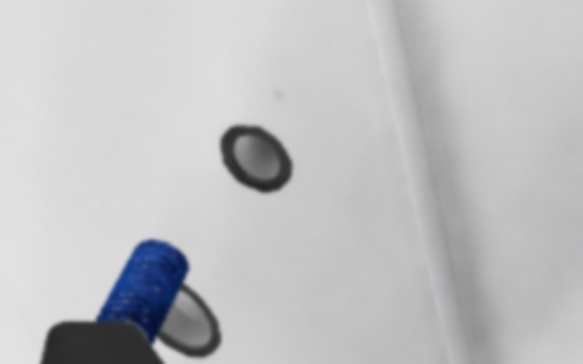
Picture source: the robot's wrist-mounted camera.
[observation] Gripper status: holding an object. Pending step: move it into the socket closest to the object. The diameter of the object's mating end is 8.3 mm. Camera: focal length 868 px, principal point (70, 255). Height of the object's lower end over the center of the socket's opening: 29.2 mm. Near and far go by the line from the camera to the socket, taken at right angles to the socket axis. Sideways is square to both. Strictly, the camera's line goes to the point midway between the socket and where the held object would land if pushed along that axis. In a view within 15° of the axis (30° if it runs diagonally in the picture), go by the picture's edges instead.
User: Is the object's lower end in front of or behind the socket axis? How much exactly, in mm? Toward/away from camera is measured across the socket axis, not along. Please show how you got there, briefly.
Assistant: Leading end at (162, 258), socket at (254, 159)
Gap along the axis ≈ 29.2 mm
Pushed straight in, it lands at (265, 152)
Its miss has a component of 12.5 px toward the viewer
Scale that way ≈ 4.59 px/mm
Offset = 12.5 / 4.59 = 2.7 mm
=> 2.7 mm in front
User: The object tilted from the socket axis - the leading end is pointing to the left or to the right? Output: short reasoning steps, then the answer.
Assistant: Leading end at (162, 258)
10 mm back along its center line: (134, 310)
If it were straight, that would be at (120, 301)
The difference has a component of 16.2 px to the right
At about 7.47 px/mm, that's 16.2 / 7.47 = 2.2 mm
Its back end leans asin(2.2 / 10) = 13° that way, so its leading end points to the left
=> left
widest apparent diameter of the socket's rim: 55 px
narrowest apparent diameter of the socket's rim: 40 px
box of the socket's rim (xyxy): [231, 135, 279, 182]
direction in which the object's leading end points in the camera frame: [0.44, -0.70, 0.57]
